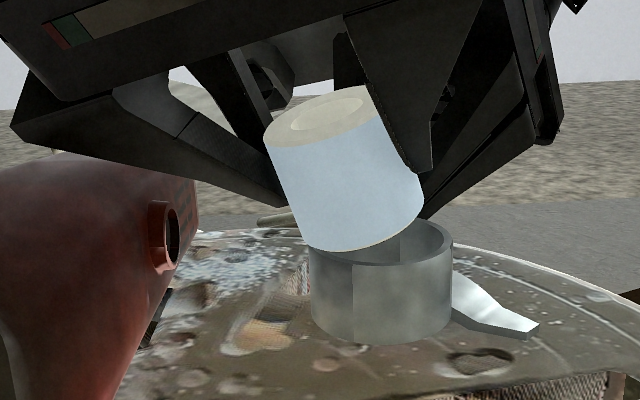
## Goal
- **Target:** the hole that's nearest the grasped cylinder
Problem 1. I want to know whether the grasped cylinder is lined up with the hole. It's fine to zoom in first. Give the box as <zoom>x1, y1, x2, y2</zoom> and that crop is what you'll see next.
<zoom>200, 30, 490, 320</zoom>
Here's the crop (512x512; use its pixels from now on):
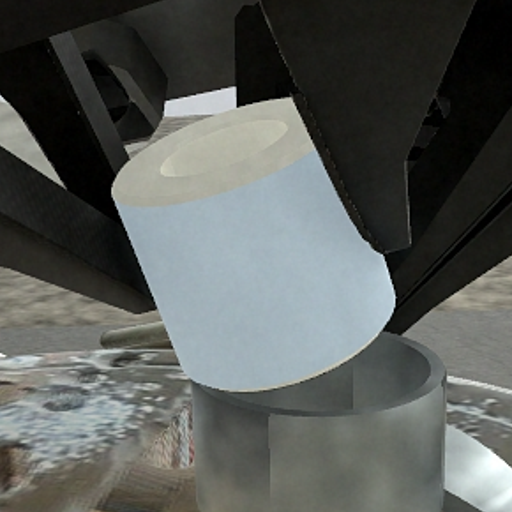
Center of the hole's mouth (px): (317, 366)
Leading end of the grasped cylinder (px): (288, 333)
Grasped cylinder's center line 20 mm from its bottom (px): (248, 219)
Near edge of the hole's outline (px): (319, 411)
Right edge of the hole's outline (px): (430, 365)
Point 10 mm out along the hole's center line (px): (317, 305)
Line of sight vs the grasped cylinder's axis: 63°
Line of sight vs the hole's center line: 69°
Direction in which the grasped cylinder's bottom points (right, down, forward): [0.33, 0.86, 0.40]
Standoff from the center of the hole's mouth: 6.0 mm
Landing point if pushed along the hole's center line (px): (289, 370)

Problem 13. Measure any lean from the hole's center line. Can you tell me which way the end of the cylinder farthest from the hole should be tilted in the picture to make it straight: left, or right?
Right

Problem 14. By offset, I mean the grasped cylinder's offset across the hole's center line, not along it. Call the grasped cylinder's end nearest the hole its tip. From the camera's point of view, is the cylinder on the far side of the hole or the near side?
The near side

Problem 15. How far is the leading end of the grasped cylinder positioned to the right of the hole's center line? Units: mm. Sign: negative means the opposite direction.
-4.4

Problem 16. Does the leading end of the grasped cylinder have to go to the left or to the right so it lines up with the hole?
Right

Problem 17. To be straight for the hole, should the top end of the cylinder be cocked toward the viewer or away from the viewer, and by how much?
Away from the viewer, 8°

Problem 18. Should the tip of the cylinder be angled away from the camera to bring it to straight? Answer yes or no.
no
